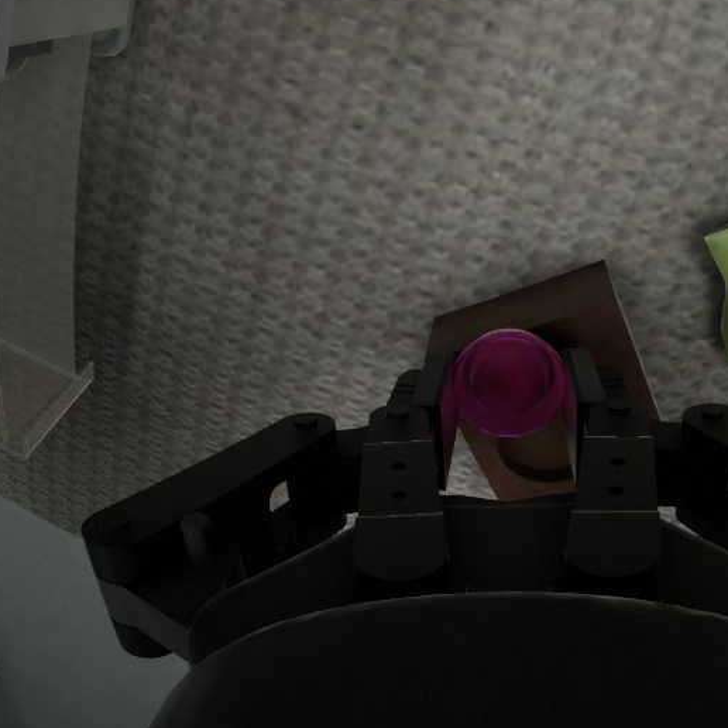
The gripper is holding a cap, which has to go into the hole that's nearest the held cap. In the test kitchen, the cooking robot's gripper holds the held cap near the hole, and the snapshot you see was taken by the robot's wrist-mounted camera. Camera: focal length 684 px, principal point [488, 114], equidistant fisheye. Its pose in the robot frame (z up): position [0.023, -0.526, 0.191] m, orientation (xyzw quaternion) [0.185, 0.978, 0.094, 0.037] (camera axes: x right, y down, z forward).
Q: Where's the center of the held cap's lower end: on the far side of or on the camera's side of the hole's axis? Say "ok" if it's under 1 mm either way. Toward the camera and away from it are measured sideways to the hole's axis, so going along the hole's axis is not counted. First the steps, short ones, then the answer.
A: Leading end at [509, 371], hole at [551, 443]
Gap along the axis ≈ 6.8 mm
Pushed straight in, it lands at [509, 358]
Its miss has a component of 86.9 px towards the camera
Scale that way ≈ 2.76 px/mm
Offset = 86.9 / 2.76 = 31.5 mm
Answer: Camera's side

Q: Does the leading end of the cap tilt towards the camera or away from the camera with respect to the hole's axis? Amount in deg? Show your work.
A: If it were straight, the cap would be seen about 33° from end-on
It's seen about 24° from end-on
Its back end leans 33 - 24 = 9° towards the camera, so its leading end points away from the camera
Answer: 9 deg away

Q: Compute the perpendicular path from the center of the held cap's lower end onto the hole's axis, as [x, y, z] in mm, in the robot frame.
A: [-0.7, 33.4, 0.0]

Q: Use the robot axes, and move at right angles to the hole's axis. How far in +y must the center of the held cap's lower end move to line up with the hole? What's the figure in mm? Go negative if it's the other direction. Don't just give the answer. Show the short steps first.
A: Move right ≈ 11.3 mm, along [-0.95, 0.32, 0.00]
Move away from the camera ≈ 31.4 mm, along [0.32, 0.95, 0.00]
y: 11.3 × 0.32 + 31.4 × 0.95 = 33.4 mm
Answer: 33.4

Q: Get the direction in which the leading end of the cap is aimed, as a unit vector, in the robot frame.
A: [0.07, 0.14, -0.99]

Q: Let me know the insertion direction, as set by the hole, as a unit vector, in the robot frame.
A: [0.00, 0.00, -1.00]

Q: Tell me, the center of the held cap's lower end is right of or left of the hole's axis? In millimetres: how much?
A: 11.3 mm left

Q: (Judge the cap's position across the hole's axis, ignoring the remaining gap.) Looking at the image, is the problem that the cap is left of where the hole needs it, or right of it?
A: It's left of it.

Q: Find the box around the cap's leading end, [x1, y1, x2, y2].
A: [461, 327, 556, 412]

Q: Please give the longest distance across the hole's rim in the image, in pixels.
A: 110

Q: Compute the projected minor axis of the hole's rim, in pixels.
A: 82

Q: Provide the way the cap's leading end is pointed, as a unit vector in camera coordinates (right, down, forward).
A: [0.03, -0.04, 1.00]

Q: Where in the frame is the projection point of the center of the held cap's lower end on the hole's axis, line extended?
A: [552, 457]

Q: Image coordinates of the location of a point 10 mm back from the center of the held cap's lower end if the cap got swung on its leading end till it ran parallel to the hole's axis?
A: [508, 391]
